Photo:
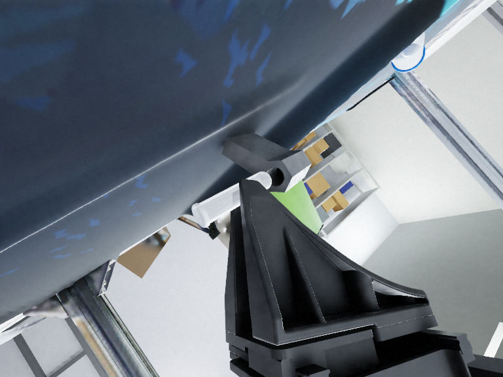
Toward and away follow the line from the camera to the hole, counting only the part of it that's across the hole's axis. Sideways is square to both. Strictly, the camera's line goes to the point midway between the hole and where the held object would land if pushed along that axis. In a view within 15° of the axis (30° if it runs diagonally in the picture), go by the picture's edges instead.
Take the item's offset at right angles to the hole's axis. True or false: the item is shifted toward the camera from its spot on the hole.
False
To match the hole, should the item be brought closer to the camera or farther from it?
Closer
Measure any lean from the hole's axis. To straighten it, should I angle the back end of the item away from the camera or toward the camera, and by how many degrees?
Toward the camera, 19 degrees
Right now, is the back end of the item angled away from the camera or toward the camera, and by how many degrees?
Away from the camera, 19 degrees
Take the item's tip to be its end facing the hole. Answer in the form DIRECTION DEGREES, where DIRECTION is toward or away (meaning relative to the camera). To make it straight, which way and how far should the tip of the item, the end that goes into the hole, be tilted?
away 19
